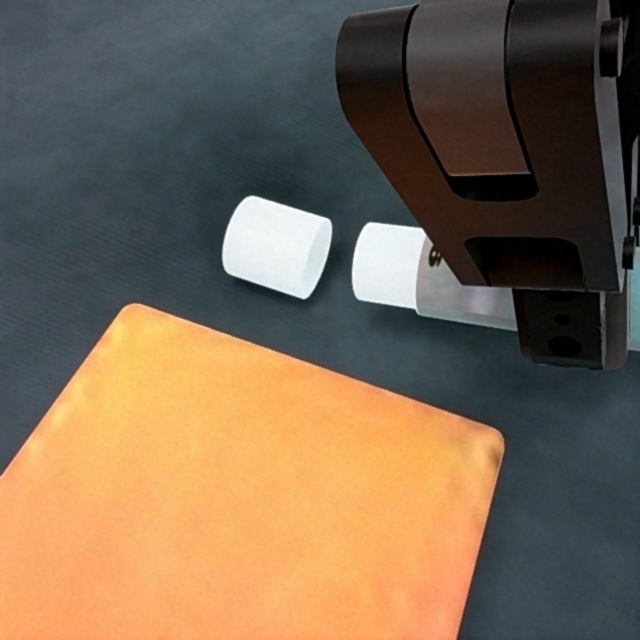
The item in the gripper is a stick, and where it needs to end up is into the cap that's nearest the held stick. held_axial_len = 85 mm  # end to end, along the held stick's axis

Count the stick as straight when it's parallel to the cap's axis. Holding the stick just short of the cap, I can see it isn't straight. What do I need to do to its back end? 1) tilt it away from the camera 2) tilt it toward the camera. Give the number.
1
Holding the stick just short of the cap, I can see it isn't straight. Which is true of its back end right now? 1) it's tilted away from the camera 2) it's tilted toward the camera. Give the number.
2
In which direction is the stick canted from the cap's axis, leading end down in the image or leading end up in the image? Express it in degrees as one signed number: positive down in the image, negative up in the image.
+9
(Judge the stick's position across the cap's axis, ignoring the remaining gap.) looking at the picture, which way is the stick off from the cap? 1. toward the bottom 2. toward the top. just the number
2
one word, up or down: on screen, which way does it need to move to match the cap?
down
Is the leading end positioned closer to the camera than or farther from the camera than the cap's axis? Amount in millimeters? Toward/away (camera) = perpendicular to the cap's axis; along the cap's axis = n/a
12 mm closer
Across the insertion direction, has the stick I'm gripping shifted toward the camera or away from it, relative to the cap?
It has shifted toward the camera.
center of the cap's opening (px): (316, 259)
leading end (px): (365, 261)
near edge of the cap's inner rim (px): (308, 257)
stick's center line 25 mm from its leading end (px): (461, 274)
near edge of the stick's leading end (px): (353, 258)
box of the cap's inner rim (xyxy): [302, 224, 330, 294]
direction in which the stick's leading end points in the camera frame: [-0.92, -0.16, 0.36]
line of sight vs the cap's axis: 76°
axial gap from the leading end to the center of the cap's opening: 15 mm
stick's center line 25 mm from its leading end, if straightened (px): (458, 290)
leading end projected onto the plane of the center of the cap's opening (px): (310, 243)
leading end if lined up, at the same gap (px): (368, 276)
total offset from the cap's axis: 12 mm
